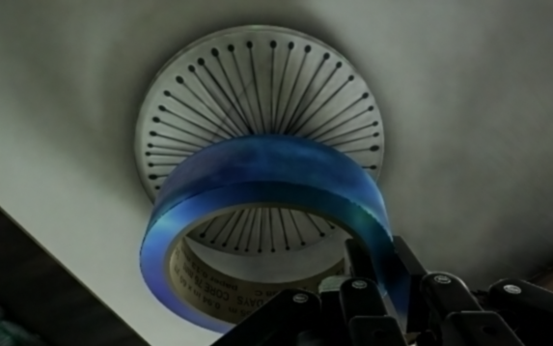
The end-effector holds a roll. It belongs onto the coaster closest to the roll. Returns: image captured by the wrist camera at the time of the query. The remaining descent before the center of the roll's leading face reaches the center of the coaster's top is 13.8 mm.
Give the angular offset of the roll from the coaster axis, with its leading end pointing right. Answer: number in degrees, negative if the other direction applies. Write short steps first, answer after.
Leading end at [270, 230]
20 mm back along its center line: [269, 268]
If it were straight, that would be at [273, 262]
The difference has a component of 4.2 px left
At about 2.58 px/mm, that's 4.2 / 2.58 = 1.6 mm
Its tail end leans asin(1.6 / 20) = 5° that way, so its leading end points right
So: 5

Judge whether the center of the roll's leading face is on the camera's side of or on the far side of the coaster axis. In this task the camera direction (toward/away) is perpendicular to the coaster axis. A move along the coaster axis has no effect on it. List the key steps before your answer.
Leading end at [270, 230], coaster at [262, 164]
Gap along the axis ≈ 13.8 mm
Pushed straight on, it lands at [269, 212]
Its miss has a component of 48.4 px away from the camera
Scale that way ≈ 1.98 px/mm
Offset = 48.4 / 1.98 = 24.4 mm
So: far side

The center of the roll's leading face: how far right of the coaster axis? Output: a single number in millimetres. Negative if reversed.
1.2

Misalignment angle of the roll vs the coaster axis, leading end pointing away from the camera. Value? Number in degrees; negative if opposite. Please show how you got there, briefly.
If it were straight, the roll would be seen about 37° from end-on
It's seen about 47° from end-on
Its tail end leans 47 - 37 = 10° away from the camera, so its leading end points towards the camera
So: -10
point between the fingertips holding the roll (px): [372, 258]
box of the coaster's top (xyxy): [132, 28, 384, 258]
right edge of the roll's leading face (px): [384, 228]
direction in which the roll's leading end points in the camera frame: [-0.01, -0.73, 0.68]
